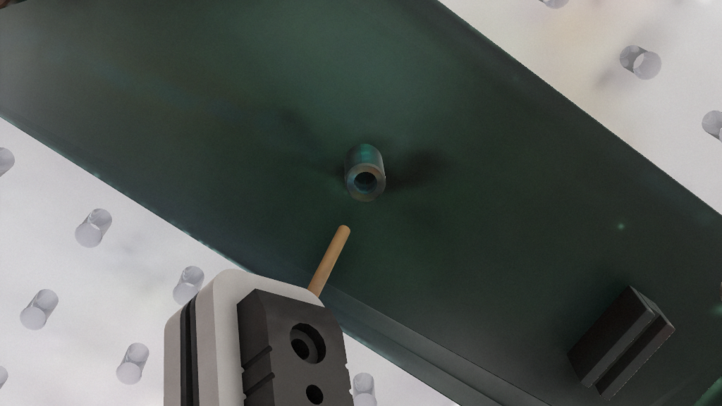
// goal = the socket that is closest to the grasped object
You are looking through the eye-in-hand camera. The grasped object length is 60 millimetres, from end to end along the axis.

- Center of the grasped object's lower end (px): (344, 229)
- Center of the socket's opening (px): (365, 183)
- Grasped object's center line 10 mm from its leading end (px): (329, 260)
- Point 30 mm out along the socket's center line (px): (371, 242)
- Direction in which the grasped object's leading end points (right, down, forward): [0.27, -0.54, 0.79]
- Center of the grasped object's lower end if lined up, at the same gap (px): (365, 185)
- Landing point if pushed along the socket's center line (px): (344, 226)
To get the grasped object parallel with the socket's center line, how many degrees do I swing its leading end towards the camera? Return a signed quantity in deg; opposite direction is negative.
-13.8
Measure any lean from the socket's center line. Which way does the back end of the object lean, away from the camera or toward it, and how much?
Away from the camera, 13.8 degrees.
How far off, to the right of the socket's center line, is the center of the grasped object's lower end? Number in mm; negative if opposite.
-4.6
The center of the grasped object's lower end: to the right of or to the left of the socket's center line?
Left
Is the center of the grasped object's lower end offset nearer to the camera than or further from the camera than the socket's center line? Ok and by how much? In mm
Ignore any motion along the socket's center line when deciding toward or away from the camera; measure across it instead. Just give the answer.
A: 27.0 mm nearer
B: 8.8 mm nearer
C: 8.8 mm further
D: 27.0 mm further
C
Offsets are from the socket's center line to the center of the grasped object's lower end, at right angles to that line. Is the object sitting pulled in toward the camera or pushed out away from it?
Pushed out away from the camera, 8.8 mm.
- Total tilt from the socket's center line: 22.4°
